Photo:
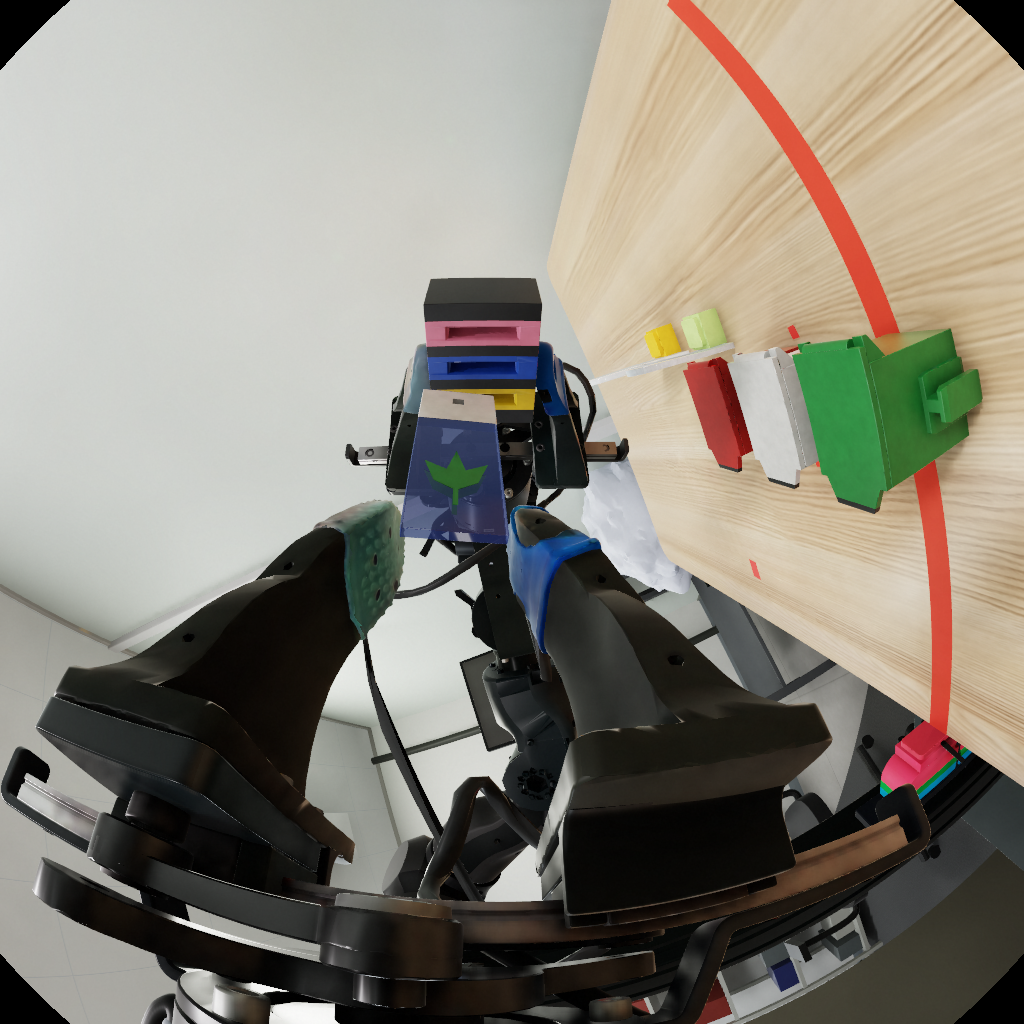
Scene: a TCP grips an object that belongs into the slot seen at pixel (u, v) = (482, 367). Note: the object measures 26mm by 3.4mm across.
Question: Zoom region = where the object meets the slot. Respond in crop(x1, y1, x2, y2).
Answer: crop(340, 190, 760, 610)
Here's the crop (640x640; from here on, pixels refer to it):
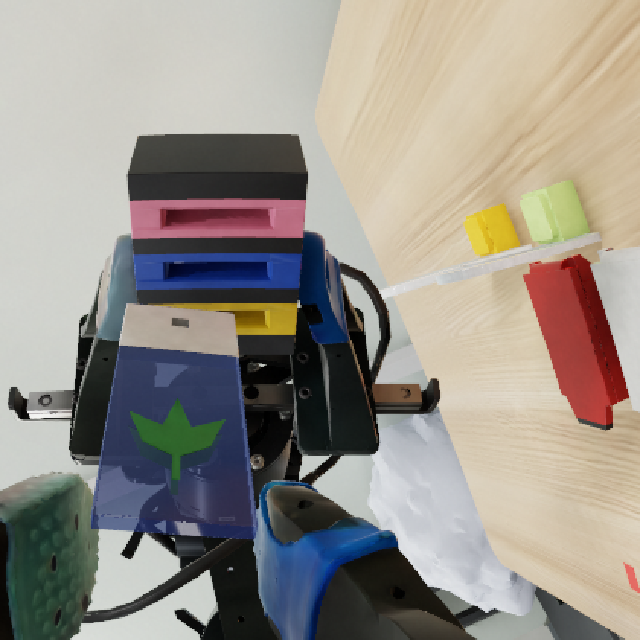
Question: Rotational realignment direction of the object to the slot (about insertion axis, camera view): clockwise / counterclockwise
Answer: counterclockwise
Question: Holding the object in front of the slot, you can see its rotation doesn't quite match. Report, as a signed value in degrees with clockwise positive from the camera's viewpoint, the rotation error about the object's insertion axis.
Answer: +8 degrees
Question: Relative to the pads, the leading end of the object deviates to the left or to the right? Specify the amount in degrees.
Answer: Left, 3°
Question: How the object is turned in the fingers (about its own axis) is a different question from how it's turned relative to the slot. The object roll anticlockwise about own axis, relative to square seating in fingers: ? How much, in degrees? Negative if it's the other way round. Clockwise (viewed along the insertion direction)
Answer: -8
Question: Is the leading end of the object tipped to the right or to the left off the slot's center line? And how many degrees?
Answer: Left, 1°
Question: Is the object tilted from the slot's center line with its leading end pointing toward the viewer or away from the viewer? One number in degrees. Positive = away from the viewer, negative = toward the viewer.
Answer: 10
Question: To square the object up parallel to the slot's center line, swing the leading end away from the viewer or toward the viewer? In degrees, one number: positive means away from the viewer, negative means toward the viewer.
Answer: -10
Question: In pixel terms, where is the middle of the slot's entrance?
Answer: (217, 270)
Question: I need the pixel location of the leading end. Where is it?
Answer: (180, 313)
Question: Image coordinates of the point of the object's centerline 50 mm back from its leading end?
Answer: (176, 431)
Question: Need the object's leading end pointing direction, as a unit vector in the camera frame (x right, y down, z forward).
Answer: [-0.08, -0.64, 0.77]
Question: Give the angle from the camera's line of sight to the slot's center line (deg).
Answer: 32°
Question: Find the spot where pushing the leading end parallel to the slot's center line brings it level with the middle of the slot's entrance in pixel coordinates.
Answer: (183, 269)
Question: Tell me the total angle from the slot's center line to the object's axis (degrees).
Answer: 10°
